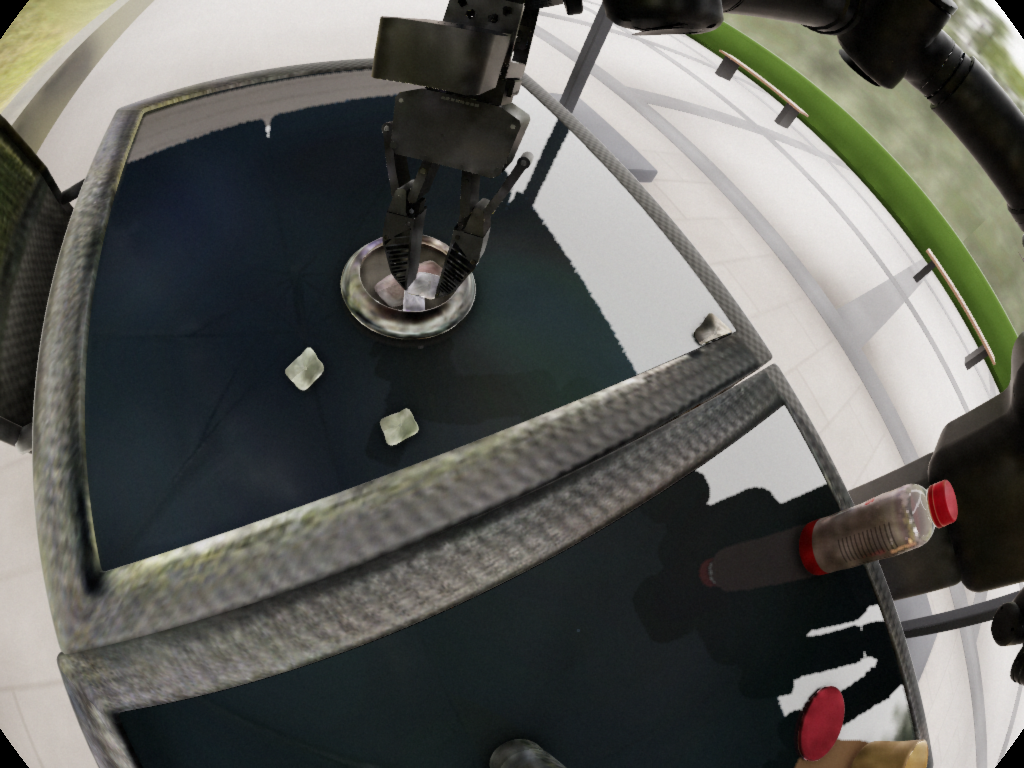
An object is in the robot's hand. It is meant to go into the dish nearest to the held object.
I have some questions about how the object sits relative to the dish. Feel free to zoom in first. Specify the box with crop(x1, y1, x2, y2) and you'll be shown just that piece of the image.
crop(300, 190, 520, 410)
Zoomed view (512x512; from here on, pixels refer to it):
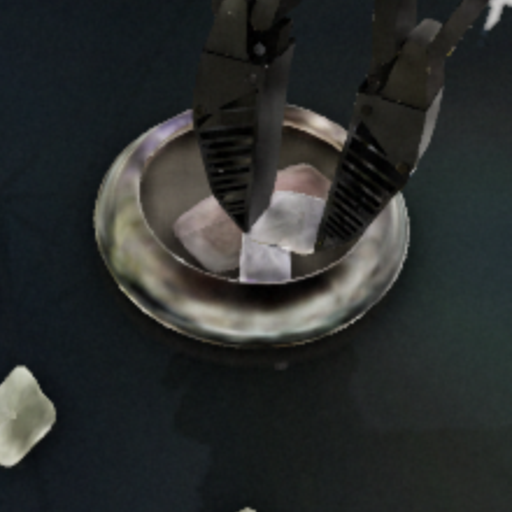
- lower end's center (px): (293, 224)
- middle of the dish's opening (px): (256, 187)
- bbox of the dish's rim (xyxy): [136, 106, 374, 282]
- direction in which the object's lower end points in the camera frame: [-0.25, 0.59, 0.77]
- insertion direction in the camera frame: [-0.28, 0.47, 0.84]
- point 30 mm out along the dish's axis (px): (265, 129)
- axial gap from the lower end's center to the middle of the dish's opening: 10.9 mm
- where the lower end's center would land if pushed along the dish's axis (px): (289, 243)
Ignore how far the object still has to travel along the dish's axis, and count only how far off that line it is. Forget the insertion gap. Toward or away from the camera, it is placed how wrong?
Too much toward the camera
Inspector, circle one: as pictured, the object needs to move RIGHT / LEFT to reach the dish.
Left
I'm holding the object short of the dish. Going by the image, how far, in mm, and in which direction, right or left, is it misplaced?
15.2 mm, right
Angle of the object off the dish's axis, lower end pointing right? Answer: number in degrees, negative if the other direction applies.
+2
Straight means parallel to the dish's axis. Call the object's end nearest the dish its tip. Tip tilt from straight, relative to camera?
8° toward the camera.
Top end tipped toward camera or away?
away
